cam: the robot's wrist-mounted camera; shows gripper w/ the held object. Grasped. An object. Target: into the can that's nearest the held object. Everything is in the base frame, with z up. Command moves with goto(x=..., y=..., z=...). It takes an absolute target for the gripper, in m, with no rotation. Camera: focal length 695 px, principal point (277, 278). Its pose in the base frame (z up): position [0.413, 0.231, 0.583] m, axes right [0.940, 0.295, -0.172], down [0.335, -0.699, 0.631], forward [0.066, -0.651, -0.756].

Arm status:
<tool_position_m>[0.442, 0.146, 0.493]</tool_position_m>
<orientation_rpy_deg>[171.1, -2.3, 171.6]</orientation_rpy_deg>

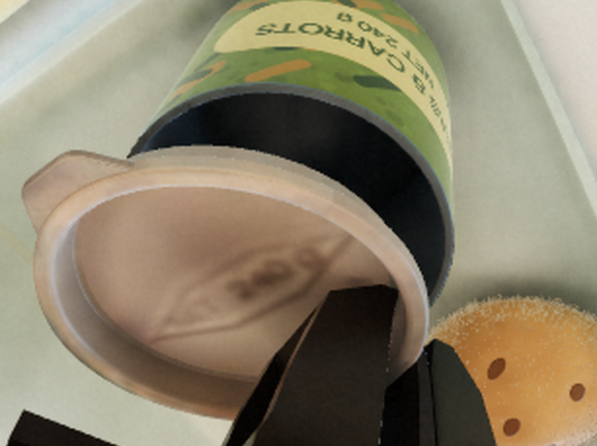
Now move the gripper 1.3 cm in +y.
goto(x=0.442, y=0.159, z=0.493)

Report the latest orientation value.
[171.1, -2.3, 171.6]

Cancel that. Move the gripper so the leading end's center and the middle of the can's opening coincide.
goto(x=0.447, y=0.147, z=0.481)
